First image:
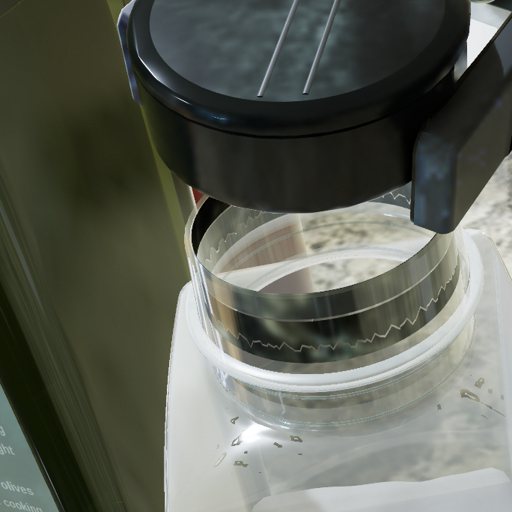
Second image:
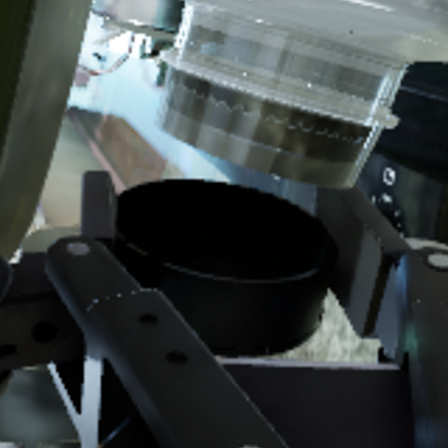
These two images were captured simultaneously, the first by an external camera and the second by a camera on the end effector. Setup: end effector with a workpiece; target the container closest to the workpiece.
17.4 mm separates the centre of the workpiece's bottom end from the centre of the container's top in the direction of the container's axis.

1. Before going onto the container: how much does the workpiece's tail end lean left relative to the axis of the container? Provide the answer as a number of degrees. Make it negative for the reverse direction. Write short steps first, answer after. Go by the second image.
Leading end at [219, 222]
10 mm back along its center line: [212, 259]
If it were straight, that would be at [206, 260]
The difference has a component of 5.6 px right
At about 4.2 px/mm, that's 5.6 / 4.2 = 1.3 mm
Its tail end leans asin(1.3 / 10) = 7° that way, so its leading end points left
Answer: -7
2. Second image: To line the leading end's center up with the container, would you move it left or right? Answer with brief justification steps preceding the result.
Leading end at [219, 222], container at [250, 151]
Gap along the axis ≈ 17.4 mm
Pushed straight on, it lands at [242, 154]
Its miss has a component of 7.4 px left
Scale that way ≈ 4.33 px/mm
Offset = 7.4 / 4.33 = 1.7 mm
Answer: Right
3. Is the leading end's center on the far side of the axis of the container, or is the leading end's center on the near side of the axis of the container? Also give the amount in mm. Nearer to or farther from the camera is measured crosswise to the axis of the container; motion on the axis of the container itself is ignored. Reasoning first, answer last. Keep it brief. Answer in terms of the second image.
The second image: leading end at [219, 222], container at [250, 151]
The first image: leading end at [305, 101], container at [317, 209]
Let g be the gap along the axis, d the offset away from the second image's camera, and s the offset to the right in the second image
s ≈ -1.7 mm
In the second image it looks 18.3 mm out along the axis: 0.99 g - 0.15 d = 18.3
In the first image it looks 1.3 mm across the axis (right is positive): -0.38 d + 0.92 s = 1.3
Solving: g = 17.3 mm, d = -7.5 mm
Answer: Near side, 7.5 mm
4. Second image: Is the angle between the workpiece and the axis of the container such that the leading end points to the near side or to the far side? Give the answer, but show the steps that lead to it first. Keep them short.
Leading end at [219, 222]
10 mm back along its center line: [212, 259]
If it were straight, that would be at [206, 260]
The difference has a component of 2.3 px to the far side
At about 1.29 px/mm, that's 2.3 / 1.29 = 1.8 mm
Its tail end leans asin(1.8 / 10) = 10° that way, so its leading end points to the near side
Answer: Near side
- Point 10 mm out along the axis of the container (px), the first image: [308, 161]
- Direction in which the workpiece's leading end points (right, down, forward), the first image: [0.08, 0.65, 0.75]
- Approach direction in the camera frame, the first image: [0.16, 0.79, 0.59]
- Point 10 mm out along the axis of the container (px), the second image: [237, 190]
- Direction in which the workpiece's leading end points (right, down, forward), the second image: [0.06, -0.92, -0.40]
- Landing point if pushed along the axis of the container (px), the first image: [320, 185]
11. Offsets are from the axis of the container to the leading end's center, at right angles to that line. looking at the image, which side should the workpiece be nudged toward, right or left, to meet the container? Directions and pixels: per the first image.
left
